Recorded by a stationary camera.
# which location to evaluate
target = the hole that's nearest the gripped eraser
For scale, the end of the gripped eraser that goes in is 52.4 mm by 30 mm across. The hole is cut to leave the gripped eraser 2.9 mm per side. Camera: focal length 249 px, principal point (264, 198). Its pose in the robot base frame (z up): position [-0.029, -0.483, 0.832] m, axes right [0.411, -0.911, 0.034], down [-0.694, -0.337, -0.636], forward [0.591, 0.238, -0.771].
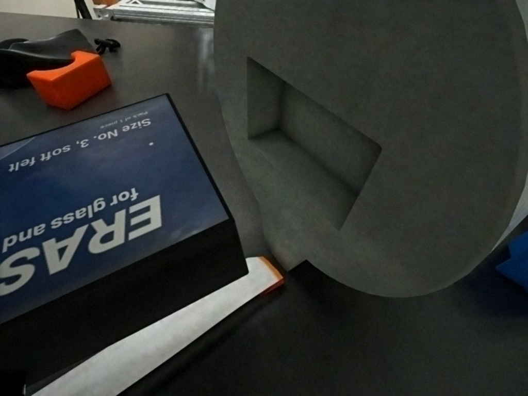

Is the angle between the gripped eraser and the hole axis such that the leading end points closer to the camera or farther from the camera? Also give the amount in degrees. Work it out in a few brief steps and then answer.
If it were straight, the gripped eraser would be seen about 77° from end-on
It's seen about 86° from end-on
Its back end leans 86 - 77 = 9° farther from the camera, so its leading end points closer to the camera
=> Closer, 9°
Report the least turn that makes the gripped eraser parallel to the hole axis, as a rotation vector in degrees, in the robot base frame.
[3, 5, 7]
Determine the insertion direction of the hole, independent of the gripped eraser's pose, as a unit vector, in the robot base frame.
[0.85, -0.52, 0.00]
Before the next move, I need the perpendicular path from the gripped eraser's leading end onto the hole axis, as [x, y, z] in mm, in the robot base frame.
[-0.2, -0.3, 1.1]
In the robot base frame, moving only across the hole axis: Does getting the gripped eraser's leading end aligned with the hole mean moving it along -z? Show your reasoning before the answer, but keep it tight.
Move down in the image ≈ -0.5 mm, along [-0.38, -0.62, -0.69]
Move farther from the camera ≈ -1.0 mm, along [0.36, 0.59, -0.73]
z: -0.5 × -0.69 + -1.0 × -0.73 = 1.1 mm
=> No
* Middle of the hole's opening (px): (292, 142)
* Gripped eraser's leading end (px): (208, 179)
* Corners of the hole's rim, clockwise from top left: (246, 54), (383, 147), (340, 232), (247, 139)
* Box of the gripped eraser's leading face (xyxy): [167, 89, 250, 274]
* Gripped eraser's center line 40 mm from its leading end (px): (60, 238)
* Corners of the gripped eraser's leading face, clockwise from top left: (167, 89), (236, 220), (250, 274), (194, 160)
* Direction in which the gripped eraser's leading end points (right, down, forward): [0.89, -0.39, 0.23]
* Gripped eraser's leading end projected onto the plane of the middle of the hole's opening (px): (291, 144)
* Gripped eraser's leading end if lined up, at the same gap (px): (207, 177)
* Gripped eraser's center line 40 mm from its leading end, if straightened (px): (50, 246)
